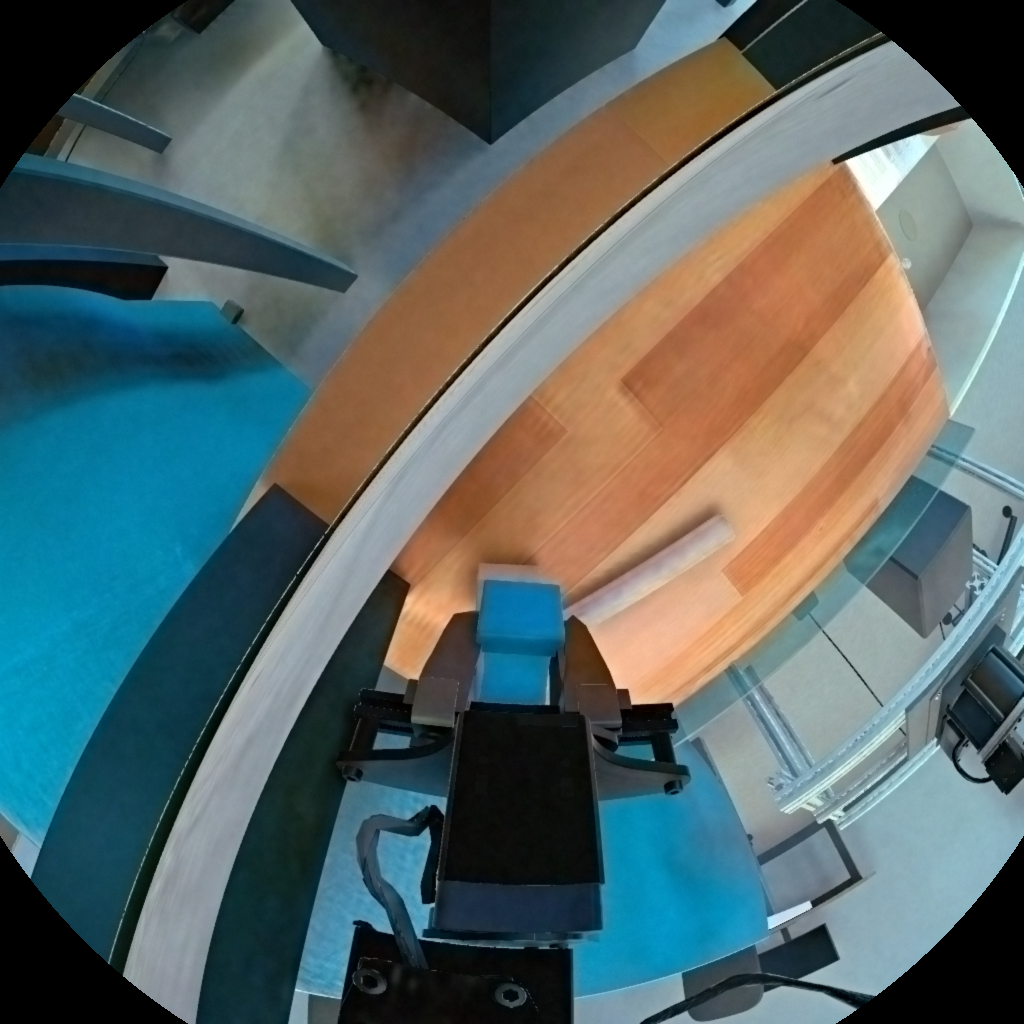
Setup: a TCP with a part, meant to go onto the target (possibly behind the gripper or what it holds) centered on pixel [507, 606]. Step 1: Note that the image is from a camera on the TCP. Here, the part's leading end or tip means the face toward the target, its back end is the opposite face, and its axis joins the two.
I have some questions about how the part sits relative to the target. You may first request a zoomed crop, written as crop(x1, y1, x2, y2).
crop(370, 520, 590, 740)
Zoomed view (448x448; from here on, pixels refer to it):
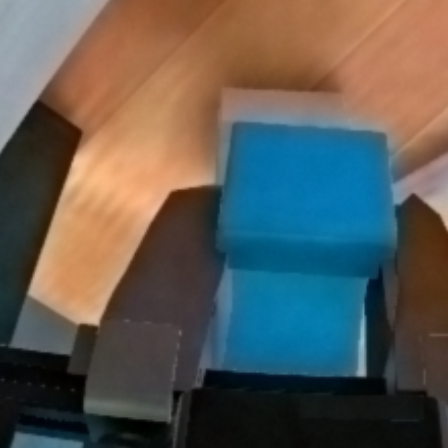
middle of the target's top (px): [280, 176]
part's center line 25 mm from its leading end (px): [293, 330]
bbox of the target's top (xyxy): [214, 119, 350, 226]
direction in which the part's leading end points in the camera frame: [0.03, -0.48, 0.88]
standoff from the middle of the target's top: 23 mm
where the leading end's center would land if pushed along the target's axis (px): [289, 169]

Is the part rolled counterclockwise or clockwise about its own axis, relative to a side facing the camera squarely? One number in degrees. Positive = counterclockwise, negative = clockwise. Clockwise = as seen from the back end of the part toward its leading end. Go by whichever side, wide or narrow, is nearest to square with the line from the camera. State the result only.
-4

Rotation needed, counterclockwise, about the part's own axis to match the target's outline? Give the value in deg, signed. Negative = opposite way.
0

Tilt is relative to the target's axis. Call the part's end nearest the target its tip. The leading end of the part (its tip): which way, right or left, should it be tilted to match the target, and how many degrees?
Left, 6°

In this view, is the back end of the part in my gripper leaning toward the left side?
Yes

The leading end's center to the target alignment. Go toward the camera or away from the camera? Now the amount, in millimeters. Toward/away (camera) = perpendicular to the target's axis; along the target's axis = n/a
away, 2 mm

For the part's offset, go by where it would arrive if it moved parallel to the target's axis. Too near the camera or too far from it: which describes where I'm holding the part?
Too near the camera.

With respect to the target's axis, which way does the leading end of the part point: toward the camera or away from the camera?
toward

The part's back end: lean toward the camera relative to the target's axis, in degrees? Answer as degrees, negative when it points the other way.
-5
